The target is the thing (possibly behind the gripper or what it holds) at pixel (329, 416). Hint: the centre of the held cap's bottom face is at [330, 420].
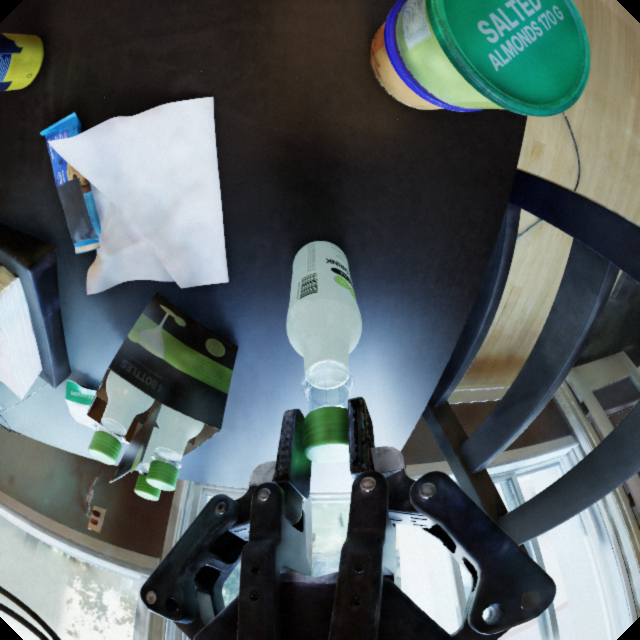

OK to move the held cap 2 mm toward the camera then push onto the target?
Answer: No. That move goes the wrong way. Swing the held cap's tail end 4° toward the camera, pivoting on its leading end. Move the held cap 2 mm away from the camera. Then slide it straight on.
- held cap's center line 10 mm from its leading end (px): [331, 439]
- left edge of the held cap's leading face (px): [303, 421]
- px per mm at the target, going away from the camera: 1.2
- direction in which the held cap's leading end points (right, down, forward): [-0.01, -0.65, 0.76]
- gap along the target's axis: 4 mm
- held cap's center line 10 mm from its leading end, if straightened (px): [332, 438]
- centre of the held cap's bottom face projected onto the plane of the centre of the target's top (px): [330, 413]
